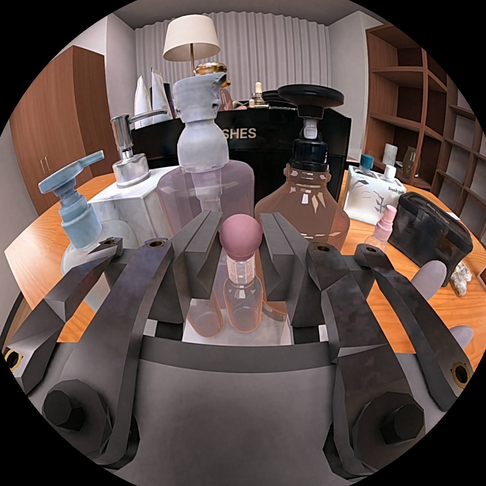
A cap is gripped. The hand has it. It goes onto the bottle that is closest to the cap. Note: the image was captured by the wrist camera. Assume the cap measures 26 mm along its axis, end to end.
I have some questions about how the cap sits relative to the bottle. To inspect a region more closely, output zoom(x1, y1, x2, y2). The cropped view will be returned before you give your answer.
zoom(200, 200, 300, 300)
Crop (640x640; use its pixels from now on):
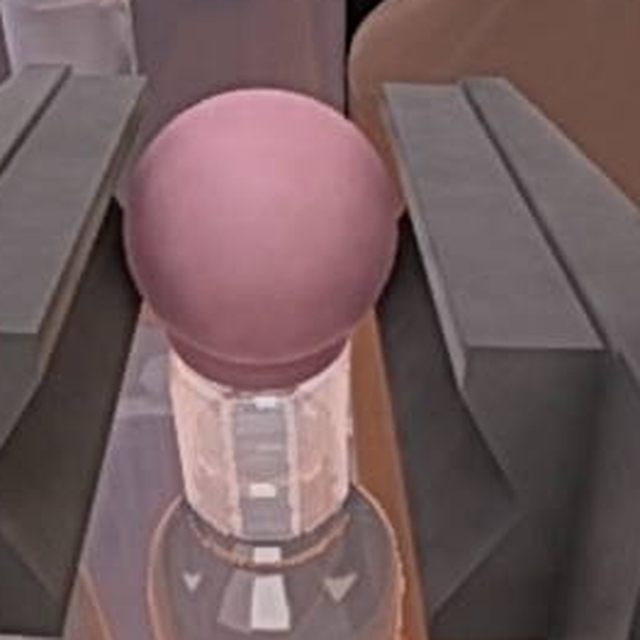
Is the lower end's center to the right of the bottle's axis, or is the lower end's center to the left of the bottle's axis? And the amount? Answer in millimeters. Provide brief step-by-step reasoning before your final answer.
Lower end at (258, 315), bottle at (258, 345)
Gap along the axis ≈ 2.0 mm
Pushed straight on, it lands at (259, 330)
Its miss has a component of 2.2 px to the right
Scale that way ≈ 9.87 px/mm
Offset = 2.2 / 9.87 = 0.2 mm
Answer: 0.2 mm right
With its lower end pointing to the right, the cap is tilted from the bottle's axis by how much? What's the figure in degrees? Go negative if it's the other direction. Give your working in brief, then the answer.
Lower end at (258, 315)
20 mm back along its center line: (262, 172)
If it were straight, that would be at (246, 149)
The difference has a component of 14.1 px to the right
At about 11.2 px/mm, that's 14.1 / 11.2 = 1.3 mm
Its upper end leans asin(1.3 / 20) = 4° that way, so its lower end points to the left
Answer: -4
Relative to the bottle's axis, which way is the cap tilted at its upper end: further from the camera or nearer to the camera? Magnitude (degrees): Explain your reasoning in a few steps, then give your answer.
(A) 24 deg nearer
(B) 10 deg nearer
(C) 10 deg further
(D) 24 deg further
Lower end at (258, 315)
20 mm back along its center line: (262, 172)
If it were straight, that would be at (246, 149)
The difference has a component of 21.1 px nearer to the camera
At about 6.21 px/mm, that's 21.1 / 6.21 = 3.4 mm
Its upper end leans asin(3.4 / 20) = 10° that way, so its lower end points further from the camera
Answer: B
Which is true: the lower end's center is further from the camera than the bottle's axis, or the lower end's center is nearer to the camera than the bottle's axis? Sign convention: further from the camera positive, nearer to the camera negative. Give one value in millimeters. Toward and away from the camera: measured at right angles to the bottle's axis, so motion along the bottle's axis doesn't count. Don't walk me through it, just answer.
2.3
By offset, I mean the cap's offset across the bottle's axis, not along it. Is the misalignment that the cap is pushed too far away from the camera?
Yes
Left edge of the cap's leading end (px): (162, 318)
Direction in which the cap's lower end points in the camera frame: [-0.03, 0.66, 0.75]
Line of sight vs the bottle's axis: 47 deg
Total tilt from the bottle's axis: 10 deg
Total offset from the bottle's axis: 2.3 mm
